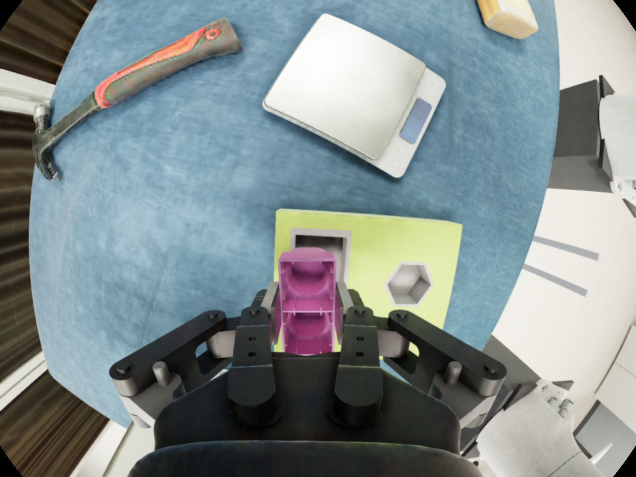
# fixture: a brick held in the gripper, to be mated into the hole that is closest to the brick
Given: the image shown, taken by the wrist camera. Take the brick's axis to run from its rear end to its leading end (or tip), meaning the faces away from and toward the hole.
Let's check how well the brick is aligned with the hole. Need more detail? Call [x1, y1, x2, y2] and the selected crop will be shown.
[230, 180, 420, 370]
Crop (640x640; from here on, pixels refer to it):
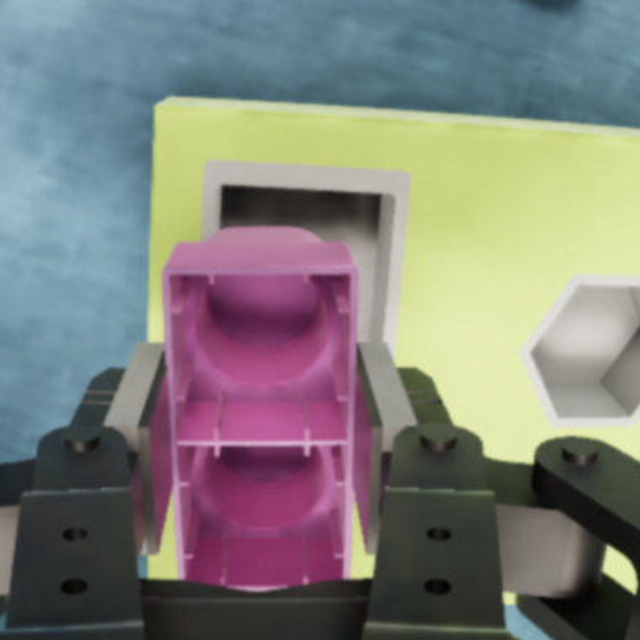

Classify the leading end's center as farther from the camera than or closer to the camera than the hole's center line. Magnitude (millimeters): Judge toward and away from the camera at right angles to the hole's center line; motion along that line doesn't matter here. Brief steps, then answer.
Leading end at x=263, y=364, hole at x=296, y=344
Gap along the axis ≈ 7.0 mm
Pushed straight in, it lands at x=264, y=352
Its miss has a component of 7.8 px farther from the camera
Scale that way ≈ 4.32 px/mm
Offset = 7.8 / 4.32 = 1.8 mm
Answer: 1.8 mm farther

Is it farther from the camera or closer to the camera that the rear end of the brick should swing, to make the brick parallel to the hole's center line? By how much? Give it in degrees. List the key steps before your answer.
If it were straight, the brick would be seen about 21° from end-on
It's seen about 21° from end-on
Its rear end leans 21 - 21 = 0°
Answer: 0°

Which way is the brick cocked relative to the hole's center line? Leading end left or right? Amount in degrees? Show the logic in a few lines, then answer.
Leading end at x=263, y=364
30 mm back along its center line: x=262, y=424
If it were straight, that would be at x=262, y=425
The difference has a component of 0.2 px left
At about 5.67 px/mm, that's 0.2 / 5.67 = 0.0 mm
Its rear end leans asin(0.0 / 30) = 0° that way
Answer: 0°

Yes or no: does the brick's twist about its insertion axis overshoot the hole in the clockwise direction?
No

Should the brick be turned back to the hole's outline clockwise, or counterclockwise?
clockwise
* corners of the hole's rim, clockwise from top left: x=216, y=184, x=396, y=194, x=368, y=484, x=205, y=477
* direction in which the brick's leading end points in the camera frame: [-0.03, -0.17, 0.98]
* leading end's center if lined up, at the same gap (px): x=297, y=355
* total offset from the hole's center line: 7.2 mm
